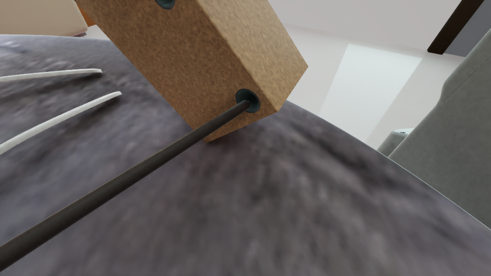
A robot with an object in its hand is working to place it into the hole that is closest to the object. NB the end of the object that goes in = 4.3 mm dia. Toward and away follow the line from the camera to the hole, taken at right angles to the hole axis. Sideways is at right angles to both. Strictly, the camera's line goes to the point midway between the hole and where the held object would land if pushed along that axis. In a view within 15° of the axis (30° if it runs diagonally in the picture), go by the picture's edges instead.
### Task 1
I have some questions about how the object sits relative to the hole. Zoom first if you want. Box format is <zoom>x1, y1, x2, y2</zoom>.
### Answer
<zoom>180, 60, 280, 160</zoom>
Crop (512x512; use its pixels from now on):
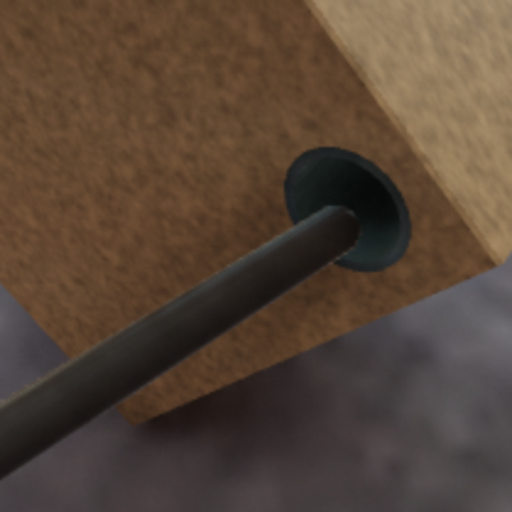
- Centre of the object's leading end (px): x=347, y=223
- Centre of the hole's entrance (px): x=346, y=212
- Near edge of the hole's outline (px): x=376, y=177
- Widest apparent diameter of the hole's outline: 122 px
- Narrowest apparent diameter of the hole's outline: 88 px
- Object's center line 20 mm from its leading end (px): x=152, y=345
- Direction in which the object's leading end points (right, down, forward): [0.69, -0.52, 0.51]

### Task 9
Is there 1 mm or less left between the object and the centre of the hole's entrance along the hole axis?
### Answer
Yes
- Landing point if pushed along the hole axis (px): x=351, y=218

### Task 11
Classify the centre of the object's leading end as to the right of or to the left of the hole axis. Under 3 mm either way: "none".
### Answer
none

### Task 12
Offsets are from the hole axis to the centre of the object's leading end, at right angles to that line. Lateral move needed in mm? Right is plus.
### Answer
-0.7 mm

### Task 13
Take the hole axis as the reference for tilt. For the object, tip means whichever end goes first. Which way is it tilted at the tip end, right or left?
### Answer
right
